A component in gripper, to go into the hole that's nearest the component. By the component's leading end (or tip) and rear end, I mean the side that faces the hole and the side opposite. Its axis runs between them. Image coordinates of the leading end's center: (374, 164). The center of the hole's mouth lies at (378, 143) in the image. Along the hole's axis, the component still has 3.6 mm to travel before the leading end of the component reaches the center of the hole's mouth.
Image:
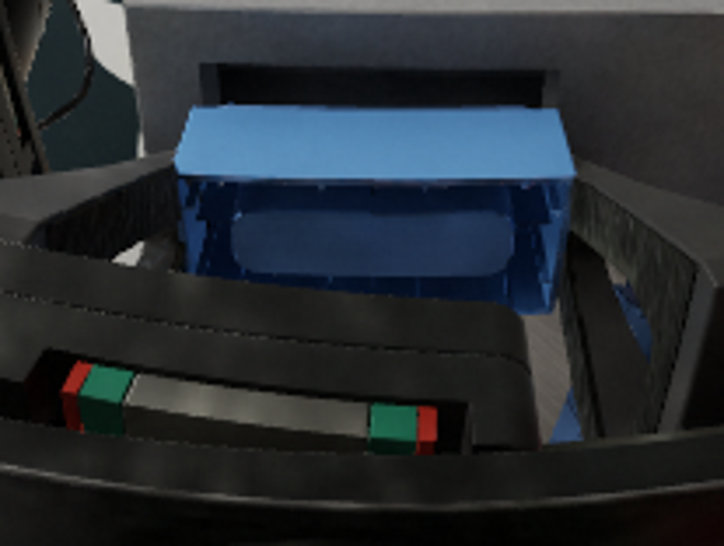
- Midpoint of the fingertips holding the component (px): (377, 189)
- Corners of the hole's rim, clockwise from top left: (198, 62), (561, 68), (542, 210), (213, 202)
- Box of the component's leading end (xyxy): [212, 102, 538, 216]
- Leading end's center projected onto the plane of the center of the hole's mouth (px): (375, 152)

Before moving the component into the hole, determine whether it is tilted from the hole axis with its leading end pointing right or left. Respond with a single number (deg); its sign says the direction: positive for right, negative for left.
-1

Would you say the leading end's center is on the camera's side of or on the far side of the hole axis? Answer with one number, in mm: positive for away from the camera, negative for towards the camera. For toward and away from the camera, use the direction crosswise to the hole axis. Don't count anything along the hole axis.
2.3

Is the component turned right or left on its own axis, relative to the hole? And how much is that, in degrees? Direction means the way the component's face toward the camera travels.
0 degrees
